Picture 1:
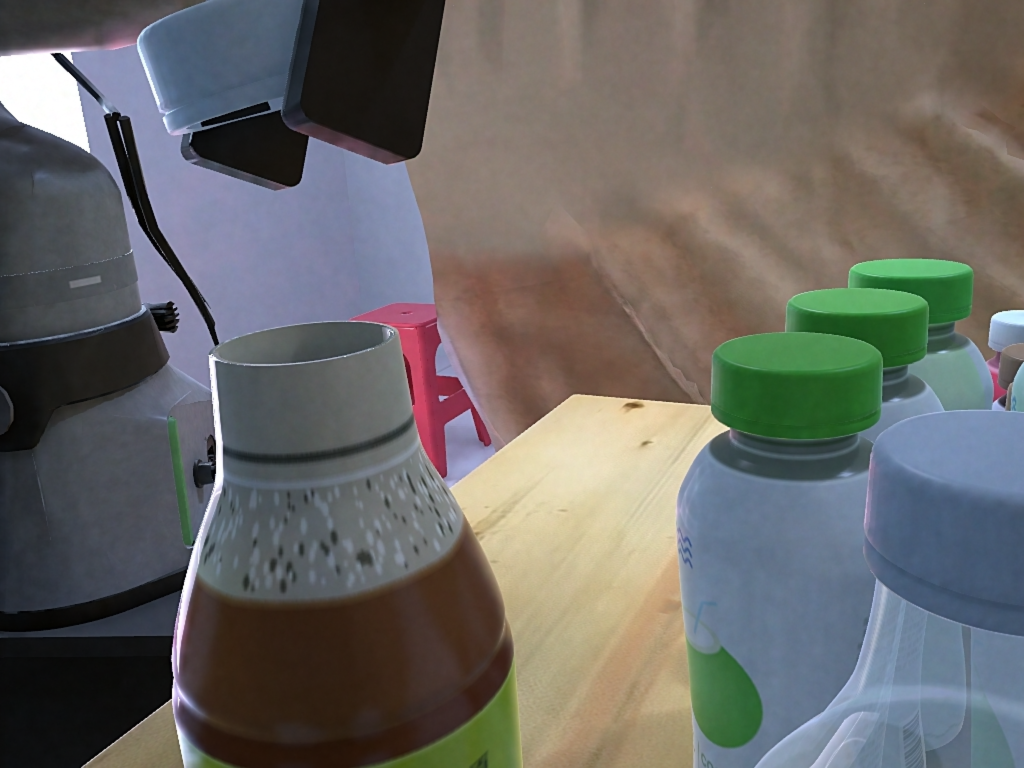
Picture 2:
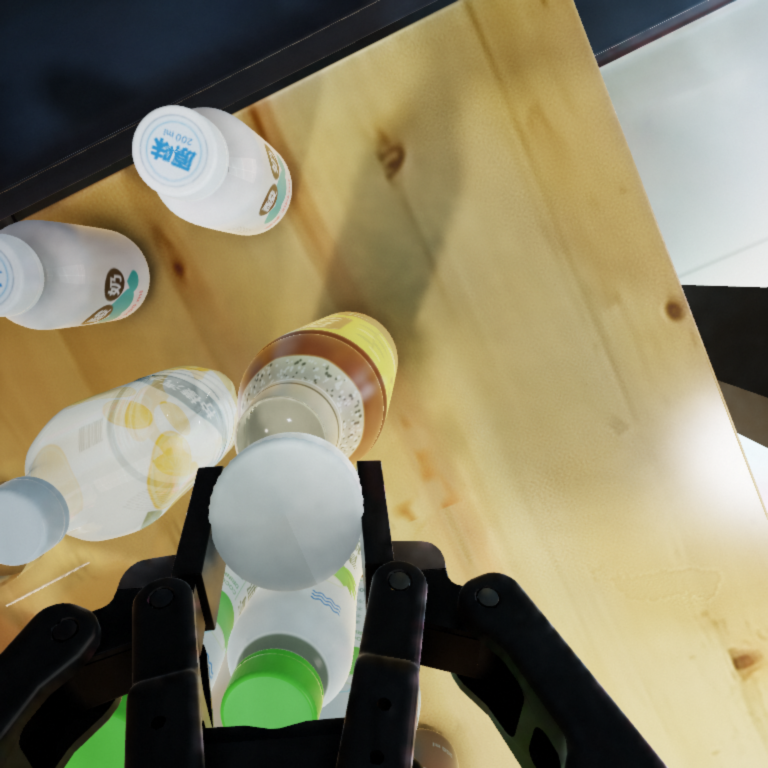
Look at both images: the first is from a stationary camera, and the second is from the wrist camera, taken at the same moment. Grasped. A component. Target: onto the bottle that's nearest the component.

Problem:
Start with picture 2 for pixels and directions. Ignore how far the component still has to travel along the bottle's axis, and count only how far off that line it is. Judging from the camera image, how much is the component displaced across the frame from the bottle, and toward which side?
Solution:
11.4 mm toward the right

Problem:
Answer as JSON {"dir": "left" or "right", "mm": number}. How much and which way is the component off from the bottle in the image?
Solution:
{"dir": "right", "mm": 11.4}

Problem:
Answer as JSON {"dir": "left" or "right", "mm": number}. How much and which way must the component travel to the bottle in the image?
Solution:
{"dir": "left", "mm": 11.4}

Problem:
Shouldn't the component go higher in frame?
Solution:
Yes

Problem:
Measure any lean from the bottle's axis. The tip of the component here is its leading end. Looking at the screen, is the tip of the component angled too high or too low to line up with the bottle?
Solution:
Too low

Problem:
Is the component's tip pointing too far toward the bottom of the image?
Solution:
Yes

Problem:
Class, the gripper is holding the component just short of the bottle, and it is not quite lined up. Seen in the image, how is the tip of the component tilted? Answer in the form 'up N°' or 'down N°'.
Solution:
down 10°

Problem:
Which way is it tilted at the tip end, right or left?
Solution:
left

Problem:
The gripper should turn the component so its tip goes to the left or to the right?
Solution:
So the tip goes to the right.

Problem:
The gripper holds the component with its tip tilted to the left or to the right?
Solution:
The tip is tilted to the left.
